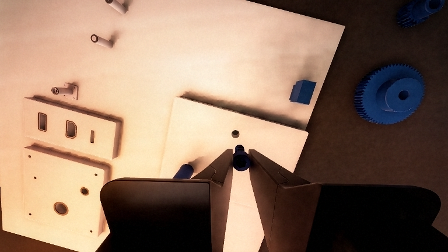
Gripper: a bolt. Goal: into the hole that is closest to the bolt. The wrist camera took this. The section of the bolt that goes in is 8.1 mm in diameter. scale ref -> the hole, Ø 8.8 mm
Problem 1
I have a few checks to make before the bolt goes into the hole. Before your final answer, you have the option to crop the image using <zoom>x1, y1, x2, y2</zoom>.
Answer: <zoom>190, 90, 290, 190</zoom>
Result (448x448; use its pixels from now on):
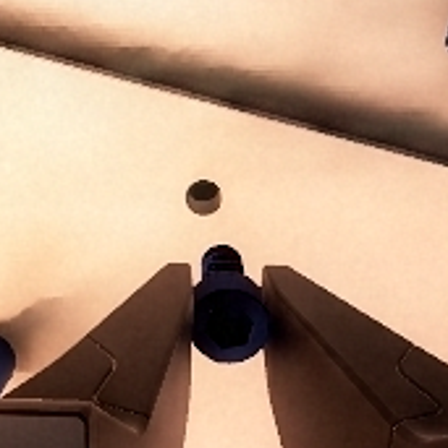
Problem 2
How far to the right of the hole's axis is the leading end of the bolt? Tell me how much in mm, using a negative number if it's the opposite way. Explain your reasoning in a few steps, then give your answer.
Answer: Leading end at (221, 263), hole at (203, 197)
Gap along the axis ≈ 34.6 mm
Pushed straight in, it lands at (215, 215)
Its miss has a component of 12.1 px to the right
Scale that way ≈ 4.07 px/mm
Offset = 12.1 / 4.07 = 3.0 mm
So: 3.0
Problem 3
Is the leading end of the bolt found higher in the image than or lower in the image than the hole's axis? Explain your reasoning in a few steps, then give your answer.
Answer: Leading end at (221, 263), hole at (203, 197)
Gap along the axis ≈ 34.6 mm
Pushed straight in, it lands at (215, 215)
Its miss has a component of 17.6 px toward the bottom of the picture
Scale that way ≈ 3.91 px/mm
Offset = 17.6 / 3.91 = 4.5 mm
So: Lower
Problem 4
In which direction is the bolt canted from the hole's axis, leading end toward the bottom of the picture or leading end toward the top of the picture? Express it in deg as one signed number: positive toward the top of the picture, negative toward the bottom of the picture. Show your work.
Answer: Leading end at (221, 263)
20 mm back along its center line: (226, 304)
If it were straight, that would be at (226, 304)
The difference has a component of 0.7 px toward the bottom of the picture
At about 5.67 px/mm, that's 0.7 / 5.67 = 0.1 mm
Its tail end leans asin(0.1 / 20) = 0° that way
So: 0
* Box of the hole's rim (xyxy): [185, 180, 221, 215]
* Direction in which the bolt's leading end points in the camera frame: [0.06, -0.19, 0.98]
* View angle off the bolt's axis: 20°
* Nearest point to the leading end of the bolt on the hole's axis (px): (206, 240)
